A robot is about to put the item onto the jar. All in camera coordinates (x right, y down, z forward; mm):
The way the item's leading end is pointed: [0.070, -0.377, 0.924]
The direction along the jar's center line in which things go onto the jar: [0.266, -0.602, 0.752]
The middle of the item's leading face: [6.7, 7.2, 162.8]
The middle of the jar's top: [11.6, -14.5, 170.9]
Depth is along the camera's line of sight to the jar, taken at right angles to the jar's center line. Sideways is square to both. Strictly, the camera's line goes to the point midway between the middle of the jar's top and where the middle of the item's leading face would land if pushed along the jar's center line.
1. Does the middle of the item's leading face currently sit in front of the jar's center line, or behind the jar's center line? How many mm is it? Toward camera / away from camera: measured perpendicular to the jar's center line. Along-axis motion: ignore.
Behind, 11 mm

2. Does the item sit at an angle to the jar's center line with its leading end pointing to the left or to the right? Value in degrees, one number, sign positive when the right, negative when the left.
-6

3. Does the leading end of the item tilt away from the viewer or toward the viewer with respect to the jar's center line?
Away

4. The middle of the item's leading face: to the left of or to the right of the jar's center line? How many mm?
Right, 4 mm
